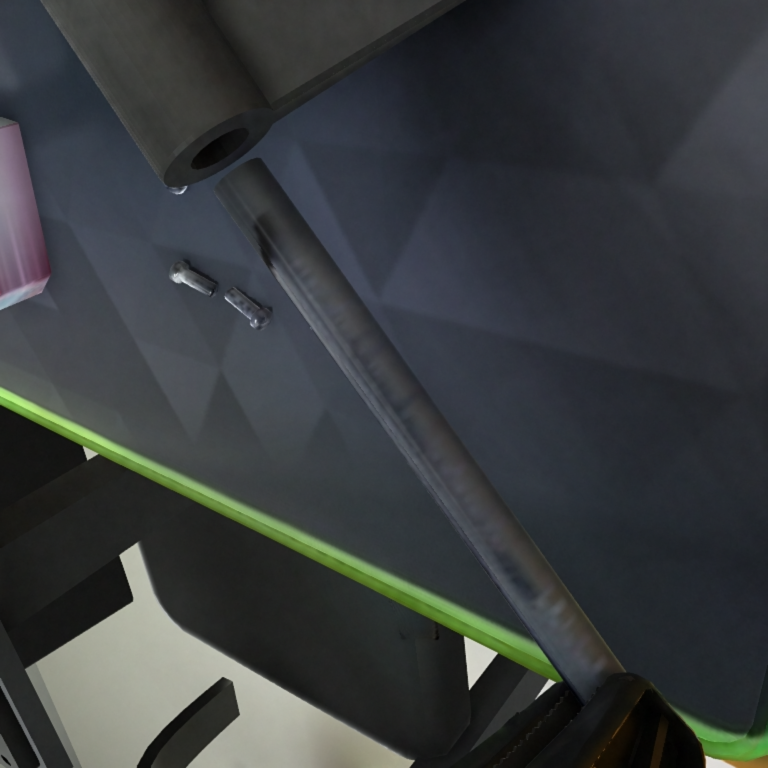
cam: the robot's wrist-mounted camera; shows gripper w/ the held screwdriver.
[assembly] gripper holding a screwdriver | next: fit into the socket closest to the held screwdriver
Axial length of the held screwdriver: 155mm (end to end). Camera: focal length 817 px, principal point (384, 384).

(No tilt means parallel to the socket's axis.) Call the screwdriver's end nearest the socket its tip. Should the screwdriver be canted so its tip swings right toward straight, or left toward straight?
Right
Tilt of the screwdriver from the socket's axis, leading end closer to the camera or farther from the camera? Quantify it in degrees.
0°
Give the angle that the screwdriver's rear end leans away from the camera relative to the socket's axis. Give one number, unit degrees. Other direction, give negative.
0
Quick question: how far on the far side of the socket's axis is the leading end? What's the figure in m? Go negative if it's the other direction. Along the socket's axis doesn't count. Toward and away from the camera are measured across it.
0.0047
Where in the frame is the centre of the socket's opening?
(220, 149)
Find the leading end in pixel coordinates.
(237, 175)
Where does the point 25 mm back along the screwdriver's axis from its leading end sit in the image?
(356, 341)
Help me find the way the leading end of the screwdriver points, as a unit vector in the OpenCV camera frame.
[-0.58, -0.81, -0.05]
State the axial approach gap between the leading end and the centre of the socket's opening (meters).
0.0024
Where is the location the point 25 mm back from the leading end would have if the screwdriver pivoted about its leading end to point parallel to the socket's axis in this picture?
(350, 345)
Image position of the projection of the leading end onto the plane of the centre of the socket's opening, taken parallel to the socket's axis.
(226, 159)
